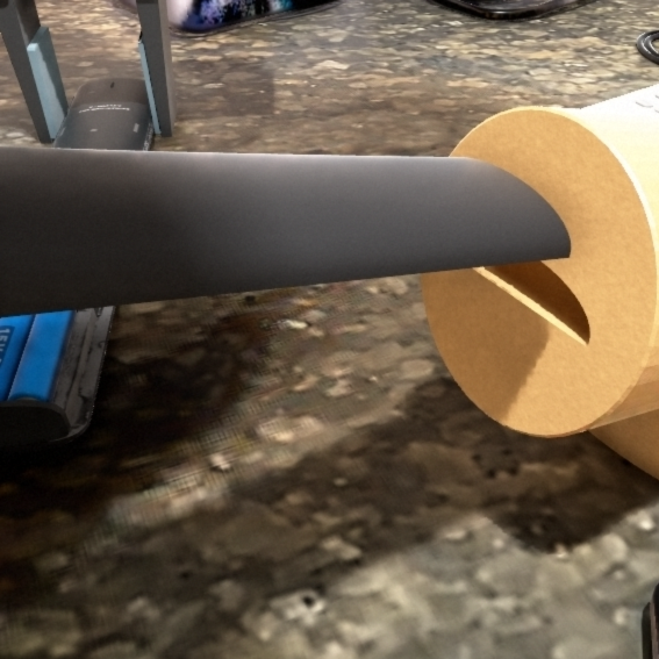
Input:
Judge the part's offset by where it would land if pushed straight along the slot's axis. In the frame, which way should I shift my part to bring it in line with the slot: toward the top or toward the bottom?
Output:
bottom
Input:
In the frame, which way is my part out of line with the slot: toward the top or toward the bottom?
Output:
top
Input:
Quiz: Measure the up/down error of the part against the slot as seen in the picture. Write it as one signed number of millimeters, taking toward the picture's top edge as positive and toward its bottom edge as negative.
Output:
+16 mm
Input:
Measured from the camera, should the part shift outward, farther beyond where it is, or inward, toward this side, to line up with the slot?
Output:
Outward
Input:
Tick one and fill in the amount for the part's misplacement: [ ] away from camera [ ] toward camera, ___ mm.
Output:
Toward camera, 3 mm
